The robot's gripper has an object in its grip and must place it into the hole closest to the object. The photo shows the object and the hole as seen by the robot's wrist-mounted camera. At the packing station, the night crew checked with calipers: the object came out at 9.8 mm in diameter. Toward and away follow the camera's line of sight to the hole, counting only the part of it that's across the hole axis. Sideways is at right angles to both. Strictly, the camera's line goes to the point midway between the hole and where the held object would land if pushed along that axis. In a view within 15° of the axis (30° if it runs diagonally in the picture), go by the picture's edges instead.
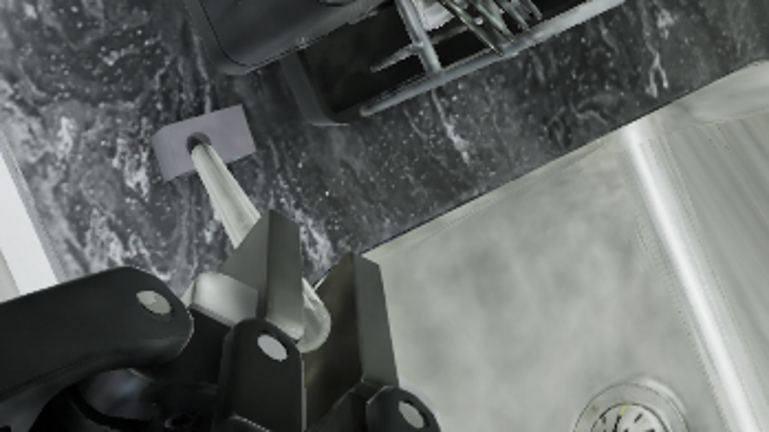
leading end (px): (203,155)
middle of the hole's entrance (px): (198,144)
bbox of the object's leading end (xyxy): [191, 143, 214, 166]
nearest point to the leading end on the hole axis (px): (205,140)
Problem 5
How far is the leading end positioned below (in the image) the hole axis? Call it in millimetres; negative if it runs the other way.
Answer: 4.9
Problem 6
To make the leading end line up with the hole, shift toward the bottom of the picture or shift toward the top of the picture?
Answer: up
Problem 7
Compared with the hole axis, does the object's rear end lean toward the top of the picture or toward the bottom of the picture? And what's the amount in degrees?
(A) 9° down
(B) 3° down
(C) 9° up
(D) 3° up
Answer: A
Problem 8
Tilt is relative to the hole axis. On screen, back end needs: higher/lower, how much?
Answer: Higher, 9°
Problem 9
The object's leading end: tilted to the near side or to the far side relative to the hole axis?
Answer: far side
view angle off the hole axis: 18°
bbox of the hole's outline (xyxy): [186, 132, 211, 157]
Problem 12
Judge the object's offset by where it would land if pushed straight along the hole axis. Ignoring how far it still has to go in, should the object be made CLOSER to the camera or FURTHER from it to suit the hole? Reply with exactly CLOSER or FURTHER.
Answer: FURTHER
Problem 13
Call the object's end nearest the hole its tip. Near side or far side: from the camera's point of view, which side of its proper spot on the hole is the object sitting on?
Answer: Near side
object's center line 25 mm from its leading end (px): (208,164)
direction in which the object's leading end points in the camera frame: [-0.10, -0.21, 0.97]
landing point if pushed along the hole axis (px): (196,159)
